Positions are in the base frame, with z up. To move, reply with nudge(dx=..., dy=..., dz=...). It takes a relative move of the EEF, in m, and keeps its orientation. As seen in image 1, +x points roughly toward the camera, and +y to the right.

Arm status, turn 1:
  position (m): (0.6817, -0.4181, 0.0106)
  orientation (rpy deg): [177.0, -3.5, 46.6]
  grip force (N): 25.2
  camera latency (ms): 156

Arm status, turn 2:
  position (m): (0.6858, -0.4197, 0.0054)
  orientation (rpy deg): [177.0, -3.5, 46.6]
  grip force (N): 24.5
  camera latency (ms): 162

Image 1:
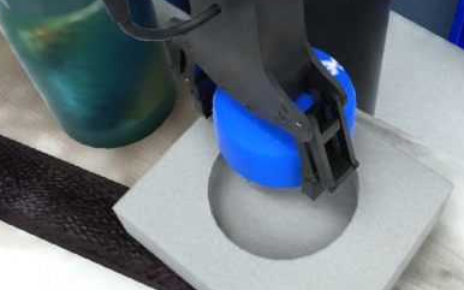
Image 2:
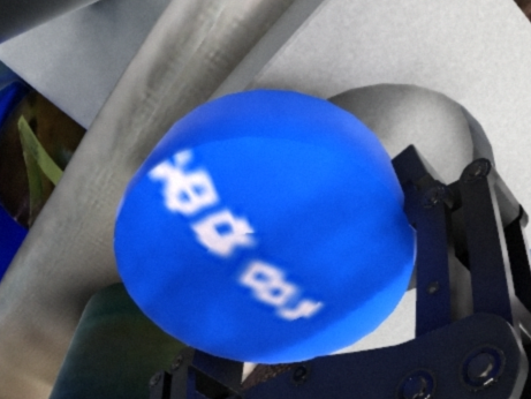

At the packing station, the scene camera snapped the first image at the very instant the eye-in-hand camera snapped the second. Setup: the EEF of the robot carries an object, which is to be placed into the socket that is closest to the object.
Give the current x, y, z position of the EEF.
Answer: (0.6858, -0.4197, 0.0054)
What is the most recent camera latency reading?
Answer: 162 ms
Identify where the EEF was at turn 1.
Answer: (0.6817, -0.4181, 0.0106)
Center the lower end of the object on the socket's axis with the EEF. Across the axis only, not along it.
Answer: nudge(dx=0.0323, dy=-0.0013, dz=0.0000)
